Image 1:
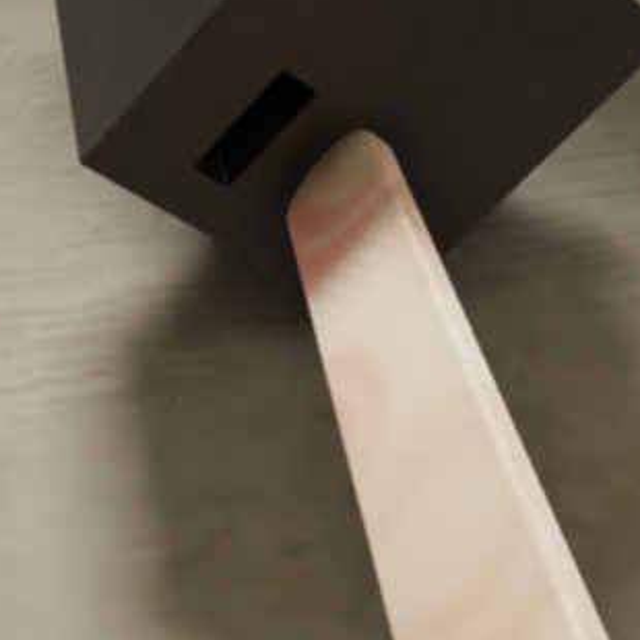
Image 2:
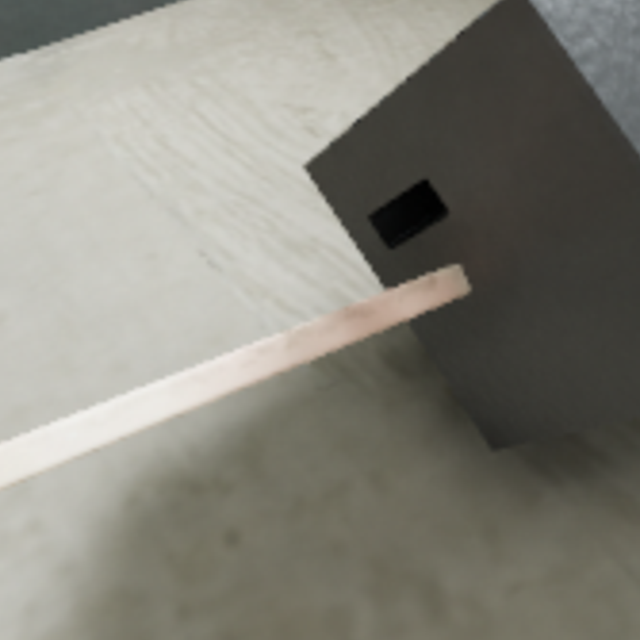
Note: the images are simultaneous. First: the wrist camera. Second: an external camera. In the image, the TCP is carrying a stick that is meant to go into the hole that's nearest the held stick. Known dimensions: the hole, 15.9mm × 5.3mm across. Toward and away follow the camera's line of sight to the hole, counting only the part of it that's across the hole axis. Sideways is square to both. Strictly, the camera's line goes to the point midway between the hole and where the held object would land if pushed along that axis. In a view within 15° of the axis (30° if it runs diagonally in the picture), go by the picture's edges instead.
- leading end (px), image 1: (332, 165)
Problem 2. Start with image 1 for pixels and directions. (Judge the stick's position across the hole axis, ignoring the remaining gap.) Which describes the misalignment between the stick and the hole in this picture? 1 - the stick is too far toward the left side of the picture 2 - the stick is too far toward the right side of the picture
2
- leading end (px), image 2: (450, 284)
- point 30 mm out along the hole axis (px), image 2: (221, 344)
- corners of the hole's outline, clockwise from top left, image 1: (283, 69), (318, 92), (227, 188), (192, 167)
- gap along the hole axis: 2 mm
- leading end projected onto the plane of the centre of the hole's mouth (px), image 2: (460, 277)
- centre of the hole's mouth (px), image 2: (407, 215)
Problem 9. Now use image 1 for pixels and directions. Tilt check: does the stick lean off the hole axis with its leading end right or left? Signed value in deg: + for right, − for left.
1
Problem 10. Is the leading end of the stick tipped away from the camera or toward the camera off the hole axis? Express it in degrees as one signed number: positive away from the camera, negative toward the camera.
14
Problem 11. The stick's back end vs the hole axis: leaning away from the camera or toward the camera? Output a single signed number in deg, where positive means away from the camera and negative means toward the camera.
-14
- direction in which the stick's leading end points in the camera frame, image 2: [0.78, -0.20, 0.60]
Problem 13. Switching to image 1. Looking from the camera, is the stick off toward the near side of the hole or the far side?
Far side
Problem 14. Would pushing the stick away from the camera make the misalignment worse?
Yes
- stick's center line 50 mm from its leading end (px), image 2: (79, 436)
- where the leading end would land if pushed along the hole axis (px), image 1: (329, 157)
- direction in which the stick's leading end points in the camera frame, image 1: [-0.13, -0.44, 0.89]
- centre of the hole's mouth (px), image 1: (254, 130)
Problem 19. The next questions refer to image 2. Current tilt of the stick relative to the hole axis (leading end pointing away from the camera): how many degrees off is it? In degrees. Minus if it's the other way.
7
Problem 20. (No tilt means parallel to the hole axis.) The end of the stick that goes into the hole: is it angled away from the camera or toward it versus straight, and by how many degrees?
Away from the camera, 7°
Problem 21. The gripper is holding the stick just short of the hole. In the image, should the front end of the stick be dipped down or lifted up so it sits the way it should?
up
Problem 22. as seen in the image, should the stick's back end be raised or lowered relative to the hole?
it should be lowered.
